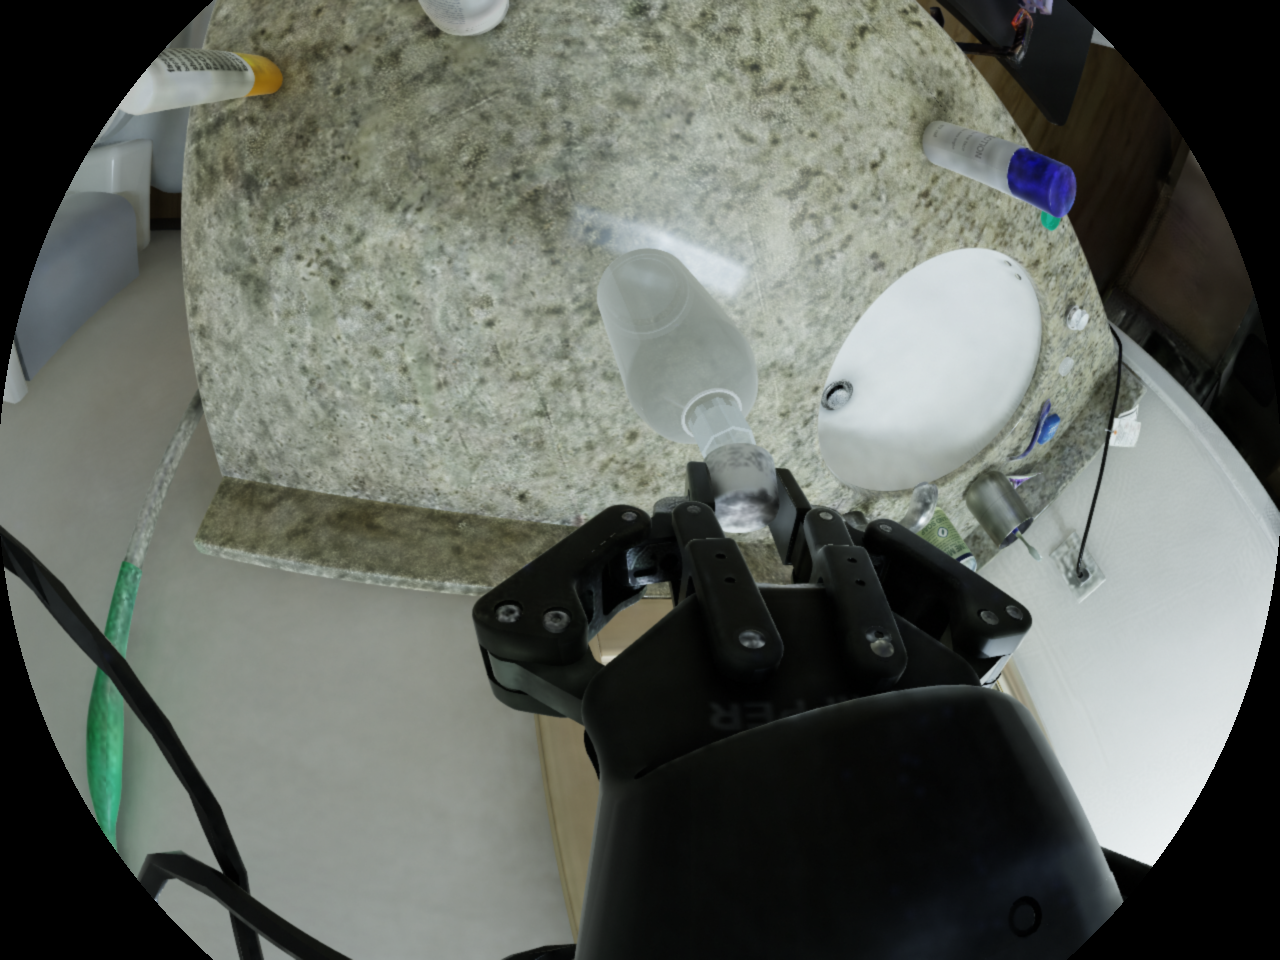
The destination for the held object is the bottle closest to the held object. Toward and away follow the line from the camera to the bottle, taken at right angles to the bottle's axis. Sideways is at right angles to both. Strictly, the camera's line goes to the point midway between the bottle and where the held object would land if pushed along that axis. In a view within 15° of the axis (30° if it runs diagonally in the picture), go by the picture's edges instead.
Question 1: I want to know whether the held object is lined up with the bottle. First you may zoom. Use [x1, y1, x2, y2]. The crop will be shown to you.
[640, 400, 800, 560]
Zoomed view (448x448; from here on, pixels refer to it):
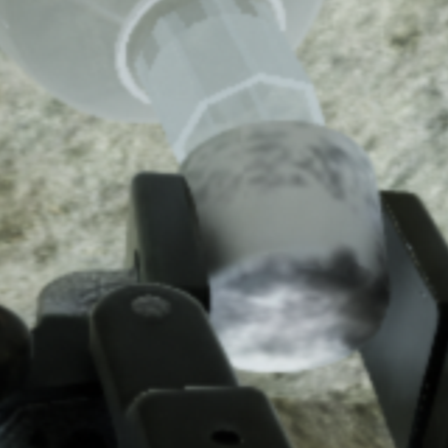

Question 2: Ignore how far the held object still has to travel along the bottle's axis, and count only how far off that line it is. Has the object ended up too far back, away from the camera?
Yes

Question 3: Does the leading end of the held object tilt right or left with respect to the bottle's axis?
Right

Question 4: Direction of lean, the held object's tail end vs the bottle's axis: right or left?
Left
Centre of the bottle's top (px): [250, 136]
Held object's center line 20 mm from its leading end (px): [283, 309]
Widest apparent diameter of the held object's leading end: 204 px
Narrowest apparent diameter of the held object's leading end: 128 px
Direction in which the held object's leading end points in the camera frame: [0.07, -0.80, 0.60]
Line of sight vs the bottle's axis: 48°
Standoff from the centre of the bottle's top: 8.1 mm
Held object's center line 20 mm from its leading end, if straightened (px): [327, 296]
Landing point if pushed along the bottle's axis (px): [254, 149]
